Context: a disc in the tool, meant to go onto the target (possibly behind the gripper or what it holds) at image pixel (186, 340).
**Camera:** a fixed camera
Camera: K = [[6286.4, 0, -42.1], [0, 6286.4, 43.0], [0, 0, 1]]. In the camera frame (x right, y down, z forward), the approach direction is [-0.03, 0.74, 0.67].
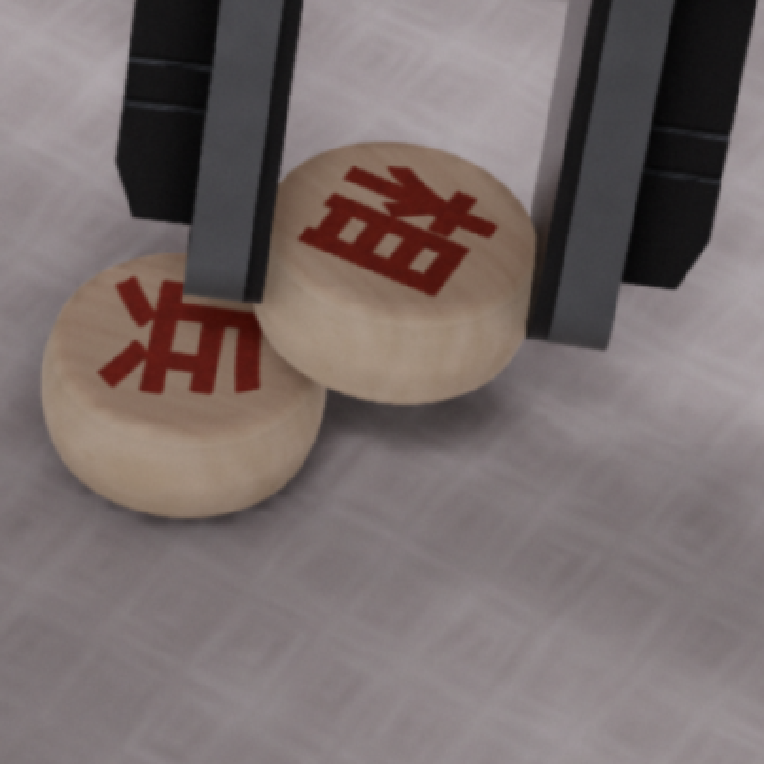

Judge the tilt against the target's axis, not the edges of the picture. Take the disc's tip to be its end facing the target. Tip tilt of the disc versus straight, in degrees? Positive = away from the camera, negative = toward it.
-3°
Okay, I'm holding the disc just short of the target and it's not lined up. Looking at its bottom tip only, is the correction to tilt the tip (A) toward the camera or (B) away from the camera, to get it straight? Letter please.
B
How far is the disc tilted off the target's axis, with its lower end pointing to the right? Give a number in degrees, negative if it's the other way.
-3
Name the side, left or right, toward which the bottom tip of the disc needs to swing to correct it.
right
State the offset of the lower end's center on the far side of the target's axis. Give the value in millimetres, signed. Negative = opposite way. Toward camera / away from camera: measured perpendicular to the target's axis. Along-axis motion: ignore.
+2
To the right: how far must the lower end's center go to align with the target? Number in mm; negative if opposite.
-17
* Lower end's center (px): (386, 318)
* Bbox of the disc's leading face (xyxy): [251, 227, 522, 412]
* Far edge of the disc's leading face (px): (392, 228)
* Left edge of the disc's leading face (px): (251, 300)
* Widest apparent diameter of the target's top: 268 px
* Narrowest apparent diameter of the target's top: 189 px
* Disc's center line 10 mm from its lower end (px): (401, 231)
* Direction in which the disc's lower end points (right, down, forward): [-0.08, 0.77, 0.64]
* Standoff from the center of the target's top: 3 mm
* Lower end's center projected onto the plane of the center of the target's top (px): (384, 340)
